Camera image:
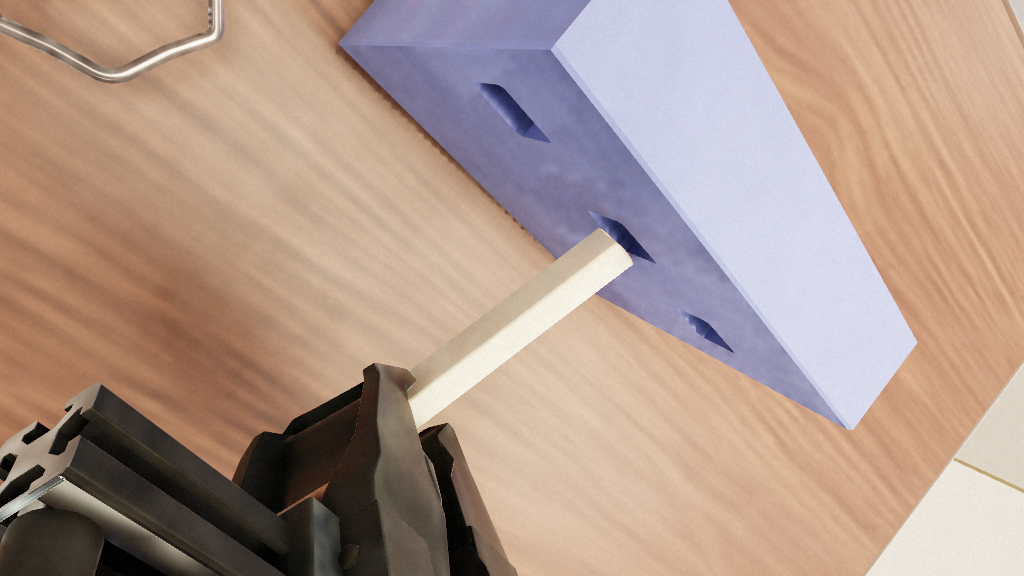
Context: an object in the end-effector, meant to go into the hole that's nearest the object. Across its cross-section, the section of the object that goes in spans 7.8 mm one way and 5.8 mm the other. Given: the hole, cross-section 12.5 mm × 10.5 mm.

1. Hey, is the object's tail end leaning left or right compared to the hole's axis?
left

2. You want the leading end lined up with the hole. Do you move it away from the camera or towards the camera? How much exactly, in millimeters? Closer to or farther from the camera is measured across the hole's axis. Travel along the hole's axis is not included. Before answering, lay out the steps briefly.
Leading end at (619, 243), hole at (621, 237)
Gap along the axis ≈ 2.1 mm
Pushed straight in, it lands at (627, 233)
Its miss has a component of 6.1 px towards the camera
Scale that way ≈ 1.34 px/mm
Offset = 6.1 / 1.34 = 4.6 mm
=> 4.6 mm away

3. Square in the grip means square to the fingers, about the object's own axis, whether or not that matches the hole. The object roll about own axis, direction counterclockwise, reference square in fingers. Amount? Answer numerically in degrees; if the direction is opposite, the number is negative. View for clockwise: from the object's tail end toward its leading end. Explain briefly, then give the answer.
Across its leading end, its midline runs from (610, 234) to (629, 251)
Square in the fingers, that would run from (611, 237) to (628, 248)
So it's rolled about 14° clockwise
=> -14

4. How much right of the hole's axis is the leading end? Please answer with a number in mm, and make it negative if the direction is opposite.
+0.4

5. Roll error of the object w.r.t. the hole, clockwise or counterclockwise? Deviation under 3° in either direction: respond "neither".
clockwise

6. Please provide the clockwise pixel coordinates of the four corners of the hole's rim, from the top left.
(586, 209), (621, 222), (657, 264), (622, 249)

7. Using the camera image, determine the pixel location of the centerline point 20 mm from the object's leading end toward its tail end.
(530, 313)

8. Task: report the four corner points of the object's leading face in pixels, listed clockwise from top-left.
(604, 221), (624, 238), (634, 263), (616, 247)

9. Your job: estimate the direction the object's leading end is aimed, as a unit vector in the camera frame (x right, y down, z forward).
[0.79, -0.62, 0.06]

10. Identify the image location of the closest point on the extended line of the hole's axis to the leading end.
(614, 246)

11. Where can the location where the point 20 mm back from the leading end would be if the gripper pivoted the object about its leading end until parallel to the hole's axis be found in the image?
(548, 332)
